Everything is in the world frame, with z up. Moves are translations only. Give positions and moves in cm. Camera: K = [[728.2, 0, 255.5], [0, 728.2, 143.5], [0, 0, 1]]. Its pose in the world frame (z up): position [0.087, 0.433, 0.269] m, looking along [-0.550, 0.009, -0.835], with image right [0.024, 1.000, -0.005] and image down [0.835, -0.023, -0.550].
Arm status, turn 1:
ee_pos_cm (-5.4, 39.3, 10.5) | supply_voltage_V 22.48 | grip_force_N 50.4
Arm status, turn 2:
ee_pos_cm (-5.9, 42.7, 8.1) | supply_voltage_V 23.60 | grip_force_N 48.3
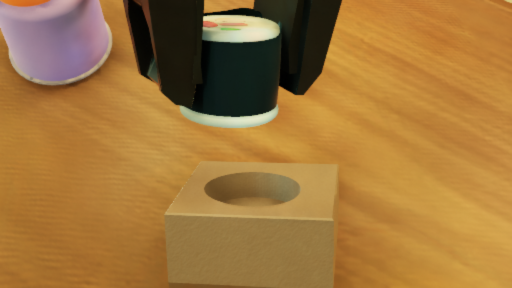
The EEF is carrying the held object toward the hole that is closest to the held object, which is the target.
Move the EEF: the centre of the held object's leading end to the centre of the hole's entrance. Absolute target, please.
(-4.7, 43.4, 5.2)
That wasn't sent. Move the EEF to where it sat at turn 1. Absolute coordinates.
(-5.4, 39.3, 10.5)
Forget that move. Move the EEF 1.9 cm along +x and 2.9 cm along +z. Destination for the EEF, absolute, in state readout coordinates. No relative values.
(-4.0, 42.7, 11.0)
